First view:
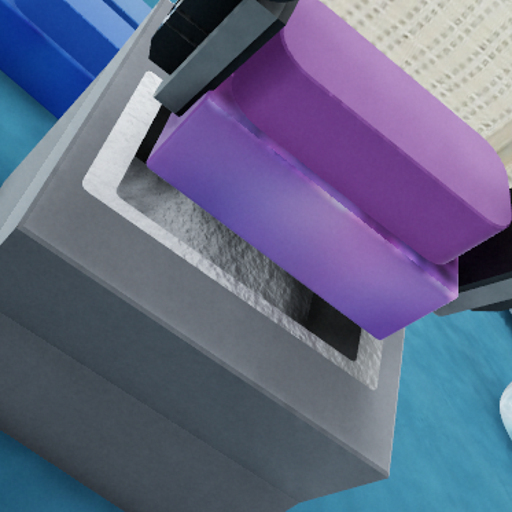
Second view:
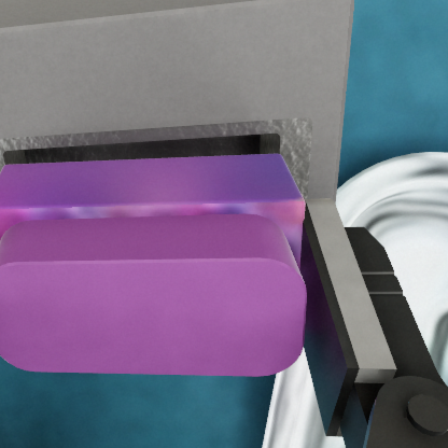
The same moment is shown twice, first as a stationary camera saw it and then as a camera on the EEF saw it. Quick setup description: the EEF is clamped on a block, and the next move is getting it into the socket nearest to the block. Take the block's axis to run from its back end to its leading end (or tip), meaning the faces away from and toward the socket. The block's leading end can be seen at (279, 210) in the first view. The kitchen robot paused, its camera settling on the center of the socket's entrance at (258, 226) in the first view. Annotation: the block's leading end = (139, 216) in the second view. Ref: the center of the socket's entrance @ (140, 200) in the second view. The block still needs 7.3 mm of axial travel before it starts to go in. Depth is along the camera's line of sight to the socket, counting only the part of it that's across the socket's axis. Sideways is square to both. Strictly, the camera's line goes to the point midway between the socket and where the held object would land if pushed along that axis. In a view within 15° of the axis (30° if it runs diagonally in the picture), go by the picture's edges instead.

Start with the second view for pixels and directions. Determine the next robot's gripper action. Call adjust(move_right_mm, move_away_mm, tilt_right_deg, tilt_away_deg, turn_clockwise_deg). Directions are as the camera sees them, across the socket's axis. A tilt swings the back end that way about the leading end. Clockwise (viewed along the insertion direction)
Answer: adjust(0.2, 0.4, 0, 5, -1)
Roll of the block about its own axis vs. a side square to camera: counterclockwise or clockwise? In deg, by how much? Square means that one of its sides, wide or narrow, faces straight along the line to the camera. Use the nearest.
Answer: Counterclockwise, 1 degree
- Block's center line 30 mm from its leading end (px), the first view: (383, 129)
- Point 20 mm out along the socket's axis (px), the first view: (319, 183)
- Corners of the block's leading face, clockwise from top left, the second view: (2, 162), (281, 151), (276, 270), (19, 272)
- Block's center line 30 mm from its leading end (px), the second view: (142, 299)
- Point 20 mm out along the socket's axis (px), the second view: (141, 253)
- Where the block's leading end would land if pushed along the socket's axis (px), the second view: (139, 199)
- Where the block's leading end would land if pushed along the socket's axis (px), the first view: (258, 225)
